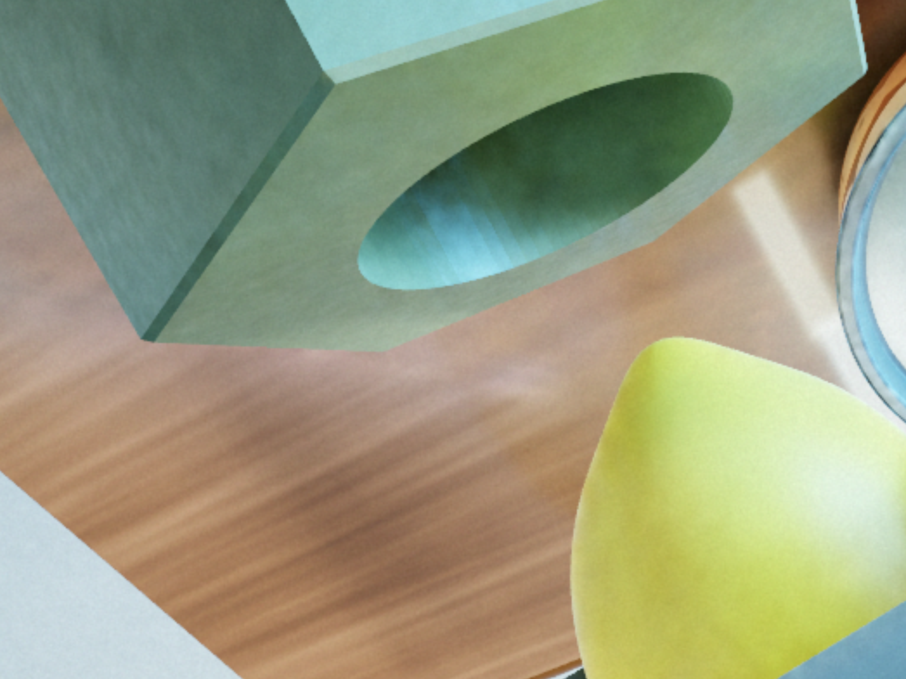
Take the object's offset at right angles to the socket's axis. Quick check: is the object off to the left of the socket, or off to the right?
It's off to the right.
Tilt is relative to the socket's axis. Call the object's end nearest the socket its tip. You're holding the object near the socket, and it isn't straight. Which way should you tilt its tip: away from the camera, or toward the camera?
toward
